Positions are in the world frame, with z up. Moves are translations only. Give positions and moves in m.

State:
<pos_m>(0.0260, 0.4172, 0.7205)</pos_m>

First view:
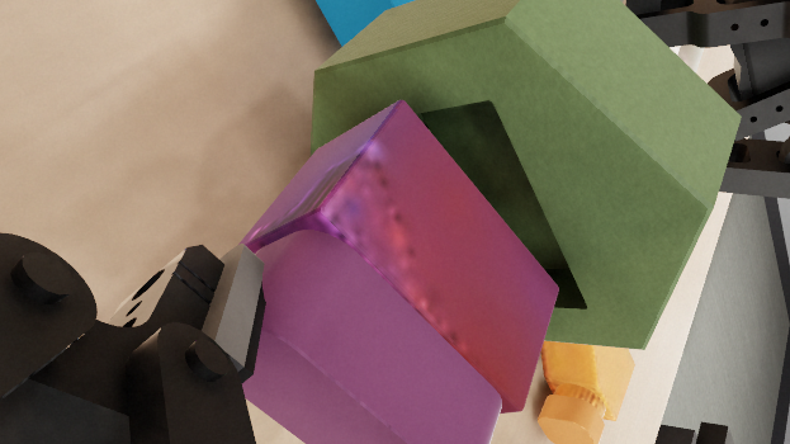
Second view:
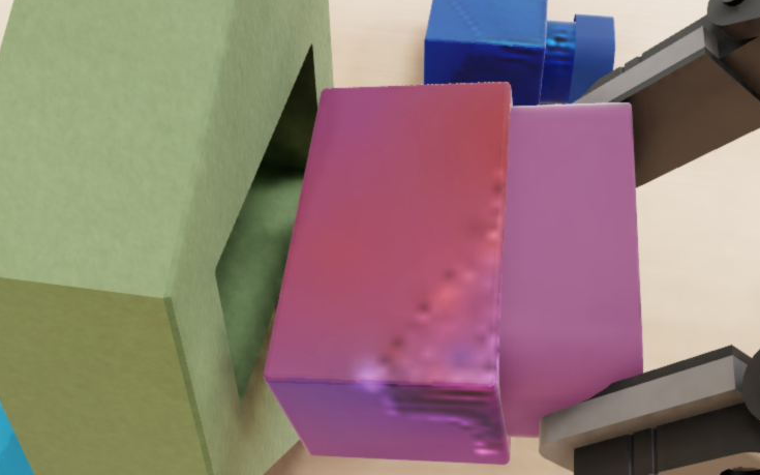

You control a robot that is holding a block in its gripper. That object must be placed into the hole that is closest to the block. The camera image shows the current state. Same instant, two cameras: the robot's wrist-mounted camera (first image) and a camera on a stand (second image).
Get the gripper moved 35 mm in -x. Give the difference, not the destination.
(-0.0350, 0.0000, 0.0000)
